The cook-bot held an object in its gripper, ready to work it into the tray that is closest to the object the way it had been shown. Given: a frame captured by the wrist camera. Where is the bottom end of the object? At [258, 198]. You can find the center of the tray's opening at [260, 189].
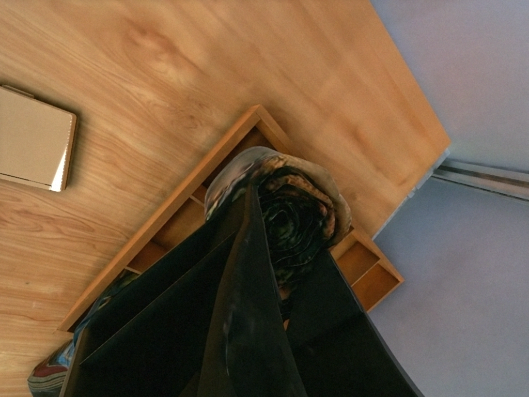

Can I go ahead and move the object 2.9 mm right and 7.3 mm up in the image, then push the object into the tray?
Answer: Yes. It's already straight, so go ahead.

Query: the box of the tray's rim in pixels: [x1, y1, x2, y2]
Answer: [190, 117, 317, 243]

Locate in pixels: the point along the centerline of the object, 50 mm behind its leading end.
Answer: [277, 227]

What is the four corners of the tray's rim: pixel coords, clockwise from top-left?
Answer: [260, 117], [317, 184], [259, 243], [190, 194]

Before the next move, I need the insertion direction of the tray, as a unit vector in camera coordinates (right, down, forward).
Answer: [-0.28, -0.38, 0.88]

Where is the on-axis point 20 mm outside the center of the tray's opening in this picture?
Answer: [266, 197]

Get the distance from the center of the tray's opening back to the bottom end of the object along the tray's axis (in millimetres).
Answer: 3.1 mm

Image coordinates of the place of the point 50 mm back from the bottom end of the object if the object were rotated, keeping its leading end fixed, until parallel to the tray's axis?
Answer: [277, 228]

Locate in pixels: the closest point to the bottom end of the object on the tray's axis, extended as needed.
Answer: [261, 190]

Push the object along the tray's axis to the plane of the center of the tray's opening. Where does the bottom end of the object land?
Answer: [257, 197]

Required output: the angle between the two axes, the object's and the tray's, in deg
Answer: 1 degree
